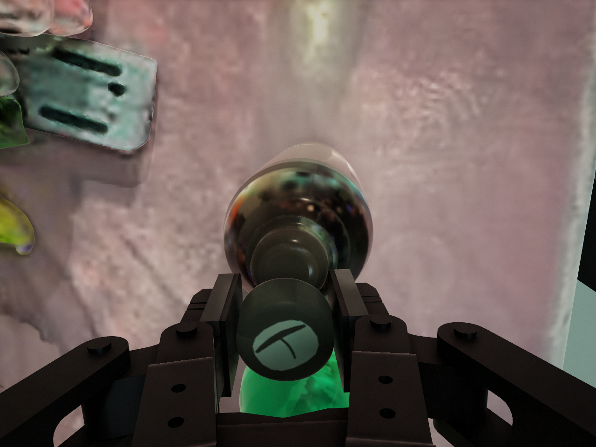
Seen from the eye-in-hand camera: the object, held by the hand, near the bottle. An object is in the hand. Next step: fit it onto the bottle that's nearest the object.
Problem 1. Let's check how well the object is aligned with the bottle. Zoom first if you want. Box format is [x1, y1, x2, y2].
[210, 190, 400, 380]
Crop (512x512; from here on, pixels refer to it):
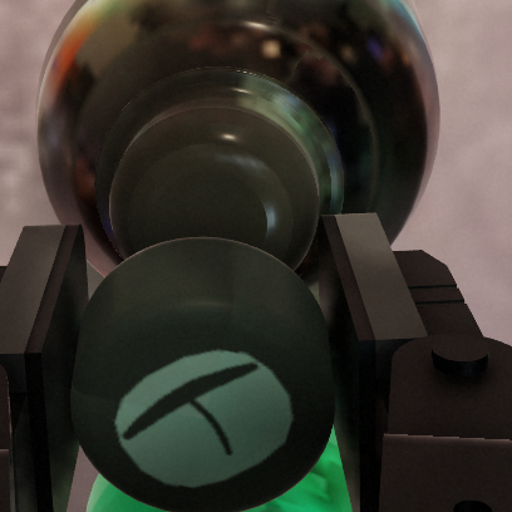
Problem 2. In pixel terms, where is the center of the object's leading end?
(204, 337)
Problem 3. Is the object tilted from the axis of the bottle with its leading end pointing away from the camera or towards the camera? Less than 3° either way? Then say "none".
Towards
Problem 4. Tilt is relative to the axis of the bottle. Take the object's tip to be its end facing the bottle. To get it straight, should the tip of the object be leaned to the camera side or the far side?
Lean it 8° to the far side.
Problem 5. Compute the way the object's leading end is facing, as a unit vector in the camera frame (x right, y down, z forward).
[-0.03, -0.39, 0.92]
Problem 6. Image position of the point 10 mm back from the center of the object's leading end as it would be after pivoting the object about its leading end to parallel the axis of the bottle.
(198, 377)
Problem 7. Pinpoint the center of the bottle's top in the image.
(209, 225)
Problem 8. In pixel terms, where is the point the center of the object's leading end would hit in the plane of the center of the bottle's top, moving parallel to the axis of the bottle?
(207, 320)
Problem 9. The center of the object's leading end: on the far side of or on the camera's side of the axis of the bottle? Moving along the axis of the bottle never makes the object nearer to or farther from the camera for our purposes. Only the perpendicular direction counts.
Far side
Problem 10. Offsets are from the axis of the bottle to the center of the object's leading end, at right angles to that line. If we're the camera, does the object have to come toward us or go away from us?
toward us
